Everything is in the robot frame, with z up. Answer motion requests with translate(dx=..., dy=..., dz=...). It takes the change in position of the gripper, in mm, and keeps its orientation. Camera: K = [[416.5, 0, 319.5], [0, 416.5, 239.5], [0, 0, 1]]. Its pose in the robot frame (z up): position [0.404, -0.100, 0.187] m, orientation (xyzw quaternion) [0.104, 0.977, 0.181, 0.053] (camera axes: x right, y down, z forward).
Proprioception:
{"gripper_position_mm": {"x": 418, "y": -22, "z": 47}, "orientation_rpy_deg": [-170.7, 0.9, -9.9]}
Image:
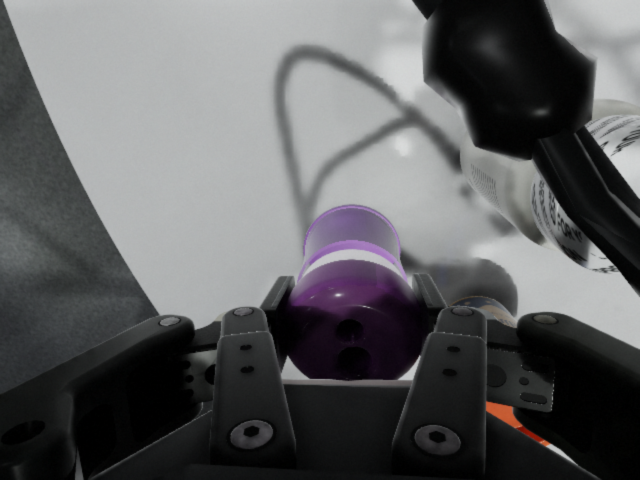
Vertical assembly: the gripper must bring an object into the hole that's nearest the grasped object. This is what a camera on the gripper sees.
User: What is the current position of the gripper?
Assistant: {"x": 418, "y": -22, "z": 47}
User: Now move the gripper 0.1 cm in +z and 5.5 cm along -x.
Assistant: translate(dx=-55, dy=0, dz=1)
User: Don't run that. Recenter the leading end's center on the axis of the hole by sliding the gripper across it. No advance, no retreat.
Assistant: translate(dx=1, dy=2, dz=0)
